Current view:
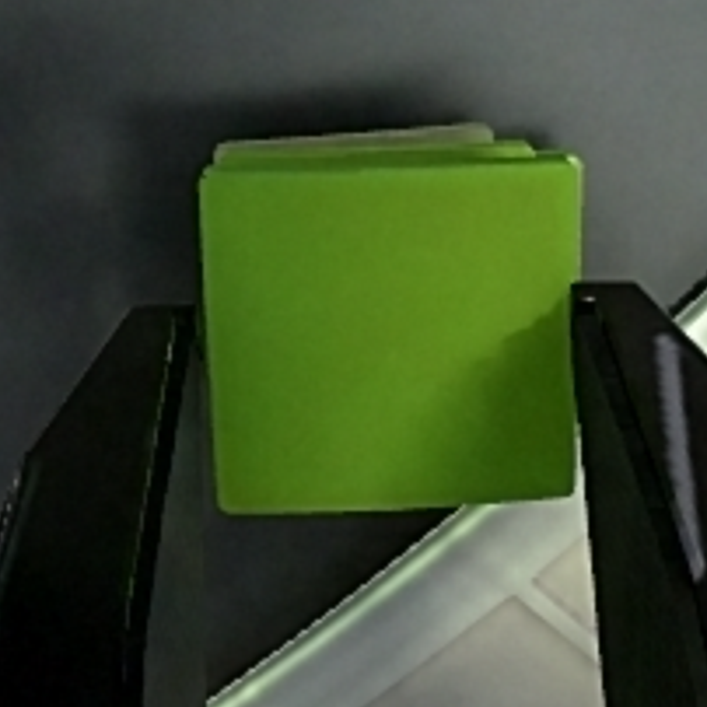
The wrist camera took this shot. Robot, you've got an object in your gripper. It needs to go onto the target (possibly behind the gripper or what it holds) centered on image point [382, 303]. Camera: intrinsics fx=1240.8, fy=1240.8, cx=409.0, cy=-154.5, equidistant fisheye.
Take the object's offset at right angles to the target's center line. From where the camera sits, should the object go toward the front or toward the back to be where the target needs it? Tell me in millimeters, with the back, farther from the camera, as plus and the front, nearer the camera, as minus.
+2 mm

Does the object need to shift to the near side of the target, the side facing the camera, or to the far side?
far
